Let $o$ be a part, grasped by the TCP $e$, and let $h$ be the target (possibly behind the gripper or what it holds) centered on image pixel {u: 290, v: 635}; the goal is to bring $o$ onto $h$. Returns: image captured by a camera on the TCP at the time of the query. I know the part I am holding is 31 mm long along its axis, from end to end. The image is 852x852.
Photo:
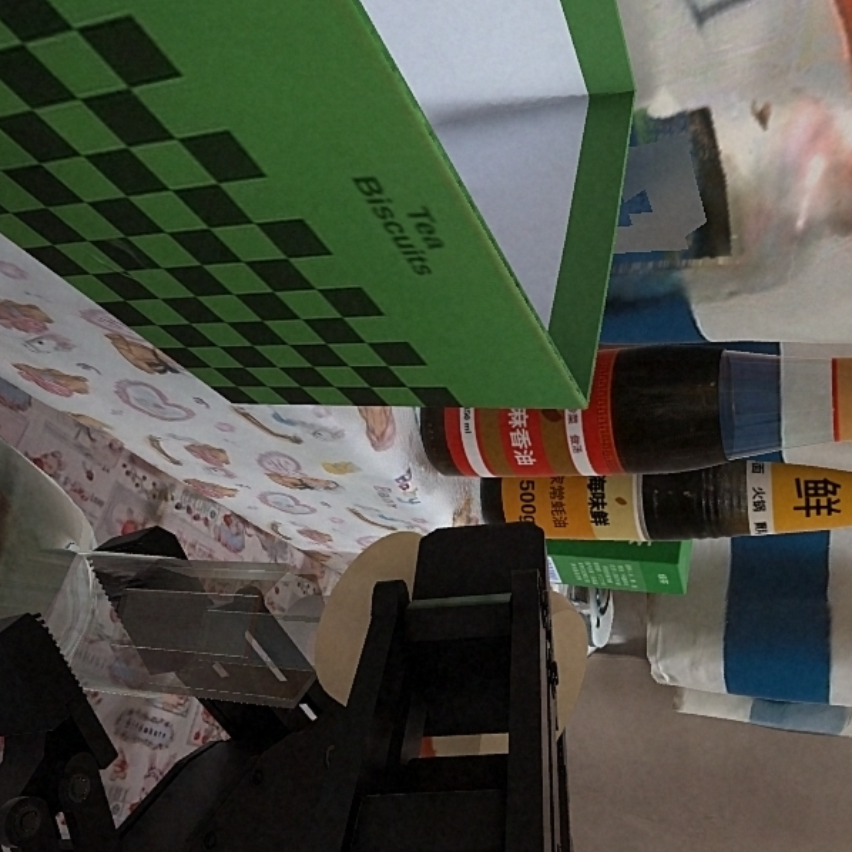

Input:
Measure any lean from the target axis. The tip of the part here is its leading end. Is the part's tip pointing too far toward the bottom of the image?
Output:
No

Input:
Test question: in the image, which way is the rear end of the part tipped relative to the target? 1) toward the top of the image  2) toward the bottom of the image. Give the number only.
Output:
2

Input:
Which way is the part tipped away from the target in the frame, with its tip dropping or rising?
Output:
rising

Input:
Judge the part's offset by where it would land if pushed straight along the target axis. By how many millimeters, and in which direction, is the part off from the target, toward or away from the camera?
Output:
3.6 mm away from the camera

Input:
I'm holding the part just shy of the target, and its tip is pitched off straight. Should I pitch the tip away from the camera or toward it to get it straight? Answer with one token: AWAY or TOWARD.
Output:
TOWARD

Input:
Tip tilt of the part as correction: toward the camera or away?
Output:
As correction, the tip should be tilted 9° toward the camera.

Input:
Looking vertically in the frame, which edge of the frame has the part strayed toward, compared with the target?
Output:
The top edge

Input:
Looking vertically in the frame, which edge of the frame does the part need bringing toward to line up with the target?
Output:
The bottom edge

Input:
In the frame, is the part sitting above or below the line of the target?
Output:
Above
